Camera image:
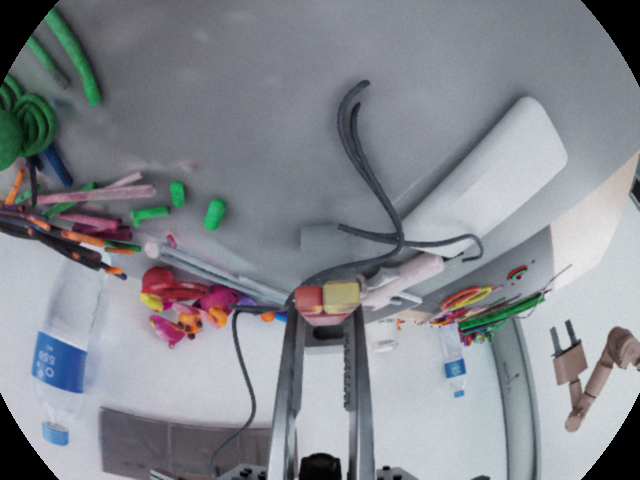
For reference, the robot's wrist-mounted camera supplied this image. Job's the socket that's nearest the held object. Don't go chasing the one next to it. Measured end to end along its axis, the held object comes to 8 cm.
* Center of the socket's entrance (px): (331, 328)
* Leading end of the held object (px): (325, 317)
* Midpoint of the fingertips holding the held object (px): (325, 313)
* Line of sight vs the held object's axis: 5 degrees
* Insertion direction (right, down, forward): [0.00, 0.57, 0.82]
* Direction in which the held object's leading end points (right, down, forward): [0.02, 0.39, 0.92]
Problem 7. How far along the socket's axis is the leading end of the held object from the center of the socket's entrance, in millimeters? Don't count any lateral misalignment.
Can't tell exactly from nearly end-on: roughly 0 to 7 mm. A side view would help.
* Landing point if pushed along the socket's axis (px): (325, 318)
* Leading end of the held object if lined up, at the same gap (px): (331, 327)
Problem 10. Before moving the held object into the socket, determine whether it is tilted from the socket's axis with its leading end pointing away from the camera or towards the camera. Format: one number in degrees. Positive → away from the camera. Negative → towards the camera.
+12
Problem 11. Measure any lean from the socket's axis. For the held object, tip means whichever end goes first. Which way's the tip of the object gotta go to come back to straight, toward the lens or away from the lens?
Toward
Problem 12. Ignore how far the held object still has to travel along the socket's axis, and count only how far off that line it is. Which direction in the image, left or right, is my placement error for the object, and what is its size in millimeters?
Left, 4 mm
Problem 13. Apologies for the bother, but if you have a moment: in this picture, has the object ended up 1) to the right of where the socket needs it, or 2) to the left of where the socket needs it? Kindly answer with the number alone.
2
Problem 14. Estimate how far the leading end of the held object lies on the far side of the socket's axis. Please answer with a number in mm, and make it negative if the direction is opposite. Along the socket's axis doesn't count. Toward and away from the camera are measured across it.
+7
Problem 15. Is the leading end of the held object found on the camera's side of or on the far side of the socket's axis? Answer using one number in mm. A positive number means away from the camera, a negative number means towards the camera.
+7
